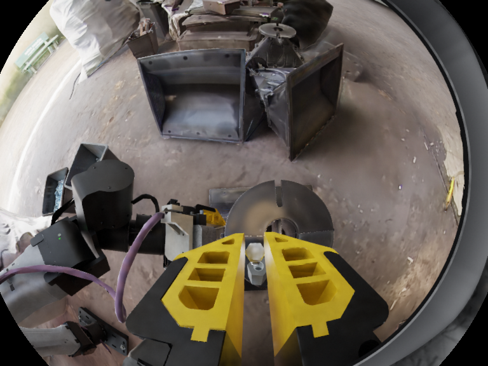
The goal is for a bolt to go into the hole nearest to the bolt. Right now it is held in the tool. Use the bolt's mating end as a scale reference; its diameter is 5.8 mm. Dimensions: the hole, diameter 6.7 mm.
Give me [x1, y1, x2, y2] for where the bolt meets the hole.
[210, 220, 310, 320]
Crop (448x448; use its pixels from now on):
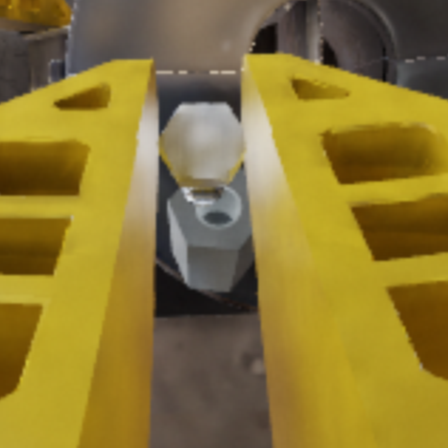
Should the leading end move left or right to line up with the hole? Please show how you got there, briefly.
Leading end at (202, 188), hole at (218, 206)
Gap along the axis ≈ 17.4 mm
Pushed straight in, it lands at (201, 219)
Its miss has a component of 15.8 px left
Scale that way ≈ 6.03 px/mm
Offset = 15.8 / 6.03 = 2.6 mm
So: right
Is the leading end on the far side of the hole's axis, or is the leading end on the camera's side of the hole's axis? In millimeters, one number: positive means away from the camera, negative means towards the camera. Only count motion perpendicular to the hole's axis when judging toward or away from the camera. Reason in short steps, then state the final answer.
Leading end at (202, 188), hole at (218, 206)
Gap along the axis ≈ 17.4 mm
Pushed straight in, it lands at (201, 219)
Its miss has a component of 13.7 px towards the camera
Scale that way ≈ 5.61 px/mm
Offset = 13.7 / 5.61 = 2.4 mm
So: -2.4
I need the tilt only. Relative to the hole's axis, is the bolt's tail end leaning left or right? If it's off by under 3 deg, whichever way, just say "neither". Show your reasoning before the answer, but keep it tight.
Leading end at (202, 188)
20 mm back along its center line: (203, 150)
If it were straight, that would be at (204, 141)
The difference has a component of 0.1 px left
At about 8.01 px/mm, that's 0.1 / 8.01 = 0.0 mm
Its tail end leans asin(0.0 / 20) = 0° that way
So: neither
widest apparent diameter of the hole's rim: 41 px
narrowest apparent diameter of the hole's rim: 37 px
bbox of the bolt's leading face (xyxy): [182, 169, 223, 207]
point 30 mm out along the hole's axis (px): (224, 145)
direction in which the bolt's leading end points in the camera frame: [0.05, 0.63, 0.78]
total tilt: 3 deg
